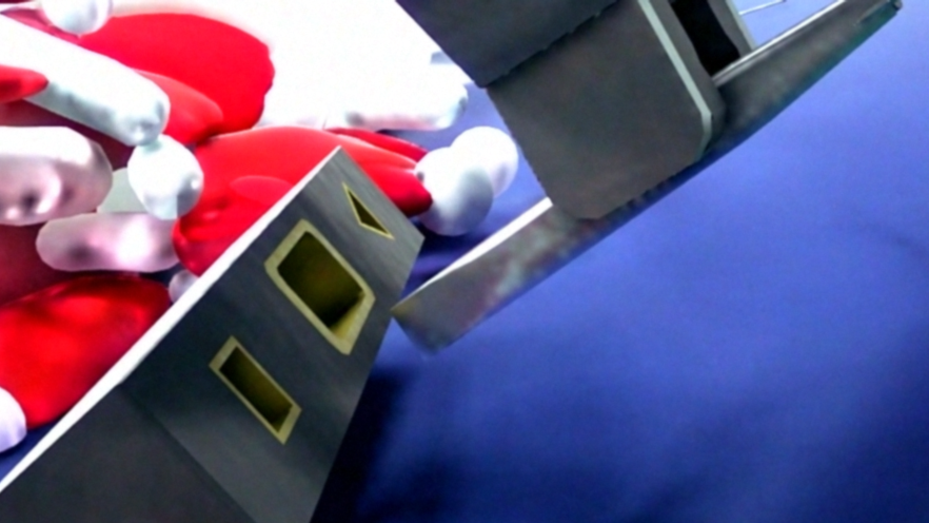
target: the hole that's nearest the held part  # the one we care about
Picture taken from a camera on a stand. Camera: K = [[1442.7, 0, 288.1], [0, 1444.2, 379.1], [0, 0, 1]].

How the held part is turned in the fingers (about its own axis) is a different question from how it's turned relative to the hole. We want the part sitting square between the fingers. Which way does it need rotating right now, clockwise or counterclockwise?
It needs rotating clockwise, by 1.6°.
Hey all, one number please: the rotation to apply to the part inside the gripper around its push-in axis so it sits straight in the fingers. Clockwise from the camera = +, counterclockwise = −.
1.6°
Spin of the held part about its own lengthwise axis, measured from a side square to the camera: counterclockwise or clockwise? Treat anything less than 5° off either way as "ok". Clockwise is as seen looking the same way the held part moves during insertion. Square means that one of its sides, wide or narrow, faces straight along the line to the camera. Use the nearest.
ok
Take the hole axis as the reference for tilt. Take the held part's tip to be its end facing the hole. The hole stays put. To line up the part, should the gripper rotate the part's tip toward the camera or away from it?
Rotate the tip 11.1° toward the camera.
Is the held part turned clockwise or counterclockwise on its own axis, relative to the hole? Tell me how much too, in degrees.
Clockwise, 9.5°
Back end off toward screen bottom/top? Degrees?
Toward screen bottom, 4.3°
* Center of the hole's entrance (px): [323, 282]
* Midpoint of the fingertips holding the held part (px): [694, 170]
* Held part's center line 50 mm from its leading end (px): [736, 101]
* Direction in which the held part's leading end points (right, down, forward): [-0.70, 0.51, 0.50]
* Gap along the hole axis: 5.2 mm
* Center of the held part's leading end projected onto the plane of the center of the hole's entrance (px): [383, 356]
